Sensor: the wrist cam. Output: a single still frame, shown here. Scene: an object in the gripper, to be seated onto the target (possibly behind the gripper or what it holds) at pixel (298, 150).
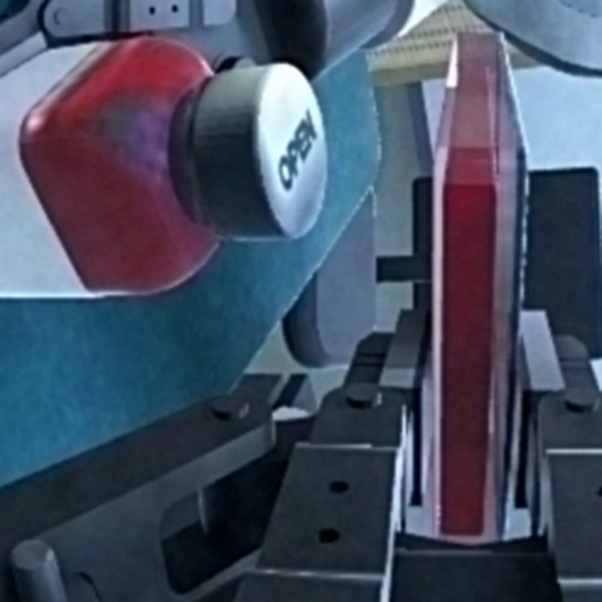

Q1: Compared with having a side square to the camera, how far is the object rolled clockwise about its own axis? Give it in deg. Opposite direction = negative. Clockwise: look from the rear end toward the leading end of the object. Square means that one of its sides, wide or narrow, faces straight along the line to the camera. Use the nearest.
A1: -23

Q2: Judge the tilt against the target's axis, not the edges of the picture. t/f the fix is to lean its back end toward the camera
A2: true

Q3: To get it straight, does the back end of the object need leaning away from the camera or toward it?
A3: Toward the camera

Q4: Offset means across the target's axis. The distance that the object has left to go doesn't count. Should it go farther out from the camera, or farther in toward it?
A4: Farther in toward the camera, 3.6 mm.

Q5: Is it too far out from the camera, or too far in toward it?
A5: Too far out from the camera, 3.6 mm.

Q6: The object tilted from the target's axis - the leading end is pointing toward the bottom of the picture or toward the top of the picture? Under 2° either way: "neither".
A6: Up
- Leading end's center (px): (447, 250)
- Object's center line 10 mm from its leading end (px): (489, 251)
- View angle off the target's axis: 68°
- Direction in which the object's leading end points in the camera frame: [-1.00, -0.02, 0.05]

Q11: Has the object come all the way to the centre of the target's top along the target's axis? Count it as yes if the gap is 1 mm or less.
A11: No
